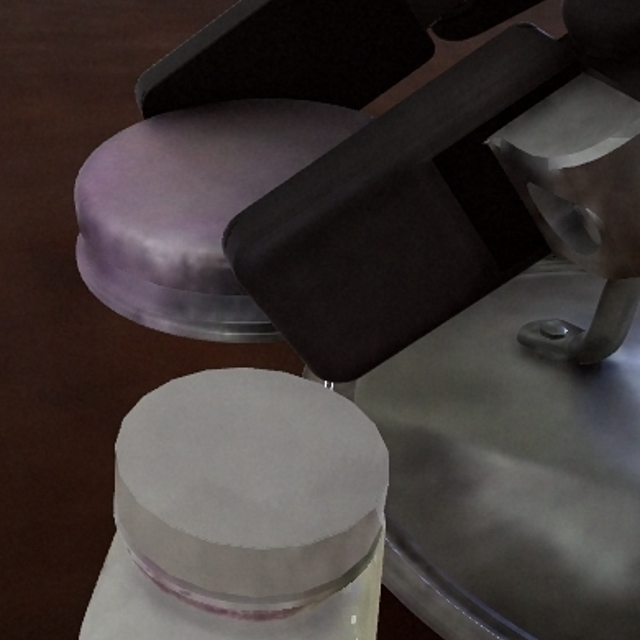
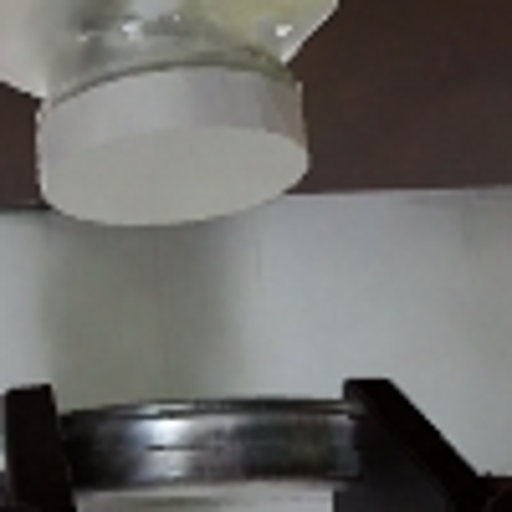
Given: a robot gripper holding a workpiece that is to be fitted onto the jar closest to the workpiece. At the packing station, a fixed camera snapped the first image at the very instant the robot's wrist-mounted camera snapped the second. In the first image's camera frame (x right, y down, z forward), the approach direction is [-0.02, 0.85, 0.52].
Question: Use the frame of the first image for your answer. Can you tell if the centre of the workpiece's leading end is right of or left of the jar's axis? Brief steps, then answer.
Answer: Leading end at (254, 243), jar at (251, 448)
Gap along the axis ≈ 33.8 mm
Pushed straight on, it lands at (239, 452)
Its miss has a component of 12.2 px left
Scale that way ≈ 7.11 px/mm
Offset = 12.2 / 7.11 = 1.7 mm
Answer: left
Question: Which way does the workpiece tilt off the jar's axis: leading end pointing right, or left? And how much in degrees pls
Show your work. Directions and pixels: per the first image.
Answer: Leading end at (254, 243)
10 mm back along its center line: (251, 170)
If it were straight, that would be at (259, 170)
The difference has a component of 8.1 px left
At about 8.39 px/mm, that's 8.1 / 8.39 = 1.0 mm
Its rear end leans asin(1.0 / 10) = 6° that way, so its leading end points right
Answer: 6° right
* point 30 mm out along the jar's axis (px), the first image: (266, 266)
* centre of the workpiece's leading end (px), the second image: (199, 413)
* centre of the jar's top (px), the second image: (173, 181)
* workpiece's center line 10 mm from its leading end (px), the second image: (203, 486)
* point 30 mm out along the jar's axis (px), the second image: (195, 383)
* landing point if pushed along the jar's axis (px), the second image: (174, 185)
